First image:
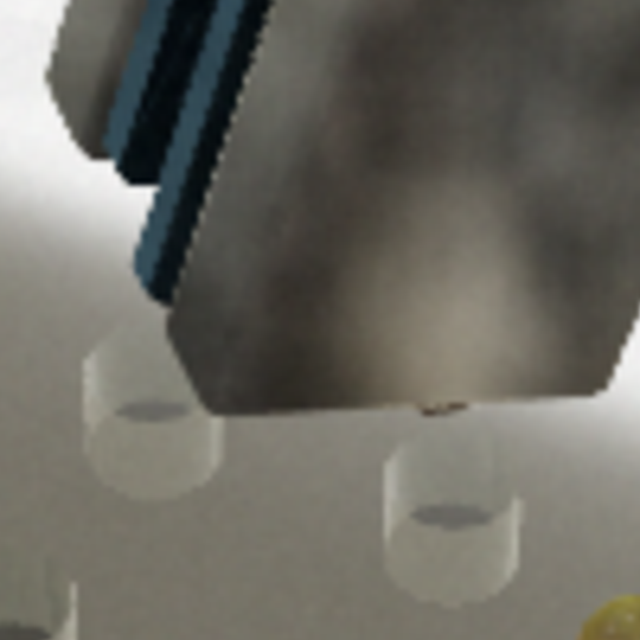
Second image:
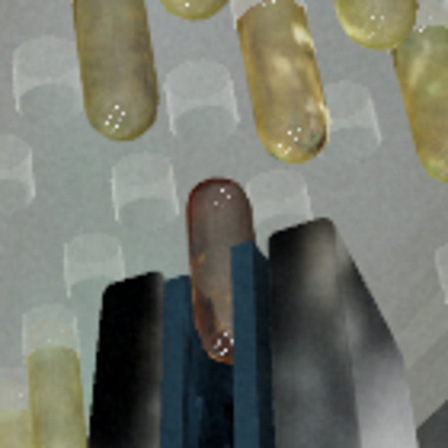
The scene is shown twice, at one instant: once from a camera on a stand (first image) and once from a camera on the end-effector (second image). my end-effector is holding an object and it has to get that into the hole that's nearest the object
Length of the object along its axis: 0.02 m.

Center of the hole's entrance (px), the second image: (205, 125)
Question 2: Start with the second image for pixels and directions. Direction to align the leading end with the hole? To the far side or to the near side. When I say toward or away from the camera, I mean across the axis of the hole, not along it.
Near side
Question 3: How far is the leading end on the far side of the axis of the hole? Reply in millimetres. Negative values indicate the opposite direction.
1.5
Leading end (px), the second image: (215, 184)
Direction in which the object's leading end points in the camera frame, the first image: [-0.18, 0.65, 0.74]
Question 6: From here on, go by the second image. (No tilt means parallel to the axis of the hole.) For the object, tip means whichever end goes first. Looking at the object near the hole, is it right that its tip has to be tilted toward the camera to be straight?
Yes
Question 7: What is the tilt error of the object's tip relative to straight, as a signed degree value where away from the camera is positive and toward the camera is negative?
+8°
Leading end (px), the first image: (423, 396)
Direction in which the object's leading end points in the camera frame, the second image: [-0.04, -0.71, 0.70]
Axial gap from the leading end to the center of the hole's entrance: 5.8 mm
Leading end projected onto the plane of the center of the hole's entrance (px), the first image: (420, 480)
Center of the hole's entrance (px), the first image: (453, 477)
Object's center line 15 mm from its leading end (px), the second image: (229, 314)
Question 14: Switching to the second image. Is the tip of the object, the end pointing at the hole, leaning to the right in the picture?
Yes
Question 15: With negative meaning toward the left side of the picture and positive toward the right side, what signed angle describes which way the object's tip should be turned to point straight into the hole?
-3°
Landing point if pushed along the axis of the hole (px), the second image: (207, 134)
